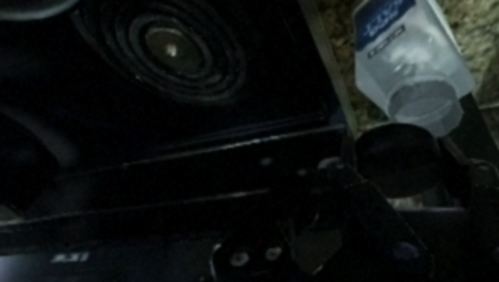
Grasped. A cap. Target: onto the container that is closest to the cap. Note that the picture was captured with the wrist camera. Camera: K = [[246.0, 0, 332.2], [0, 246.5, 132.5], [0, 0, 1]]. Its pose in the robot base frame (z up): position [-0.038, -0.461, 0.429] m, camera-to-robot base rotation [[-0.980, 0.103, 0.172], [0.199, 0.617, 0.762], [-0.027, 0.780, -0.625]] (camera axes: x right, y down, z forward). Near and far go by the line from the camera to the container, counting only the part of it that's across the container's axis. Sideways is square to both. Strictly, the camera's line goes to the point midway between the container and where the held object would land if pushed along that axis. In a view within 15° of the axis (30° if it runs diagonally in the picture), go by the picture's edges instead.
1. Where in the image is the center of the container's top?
(425, 121)
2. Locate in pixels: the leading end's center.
(393, 152)
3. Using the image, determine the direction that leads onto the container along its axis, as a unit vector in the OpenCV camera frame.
[0.03, -0.78, 0.62]
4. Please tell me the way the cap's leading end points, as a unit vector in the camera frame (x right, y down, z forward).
[0.05, -0.74, 0.68]
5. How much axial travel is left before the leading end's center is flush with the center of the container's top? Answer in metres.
0.027 m
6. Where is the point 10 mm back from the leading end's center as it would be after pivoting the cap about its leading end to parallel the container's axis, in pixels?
(395, 165)
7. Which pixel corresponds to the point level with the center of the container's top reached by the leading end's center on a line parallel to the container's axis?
(388, 120)
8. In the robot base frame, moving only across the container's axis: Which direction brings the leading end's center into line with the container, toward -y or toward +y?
+y
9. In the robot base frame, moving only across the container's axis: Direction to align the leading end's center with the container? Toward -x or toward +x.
-x
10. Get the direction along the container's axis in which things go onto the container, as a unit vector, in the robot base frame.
[0.00, 0.00, -1.00]
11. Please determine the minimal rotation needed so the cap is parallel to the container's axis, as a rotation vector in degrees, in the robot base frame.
[-4, 0, 0]
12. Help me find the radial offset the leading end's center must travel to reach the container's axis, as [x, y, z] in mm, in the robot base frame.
[-26.1, 4.8, 0.0]
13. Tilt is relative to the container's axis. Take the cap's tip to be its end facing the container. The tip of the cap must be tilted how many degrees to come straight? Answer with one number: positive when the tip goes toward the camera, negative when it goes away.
+4°
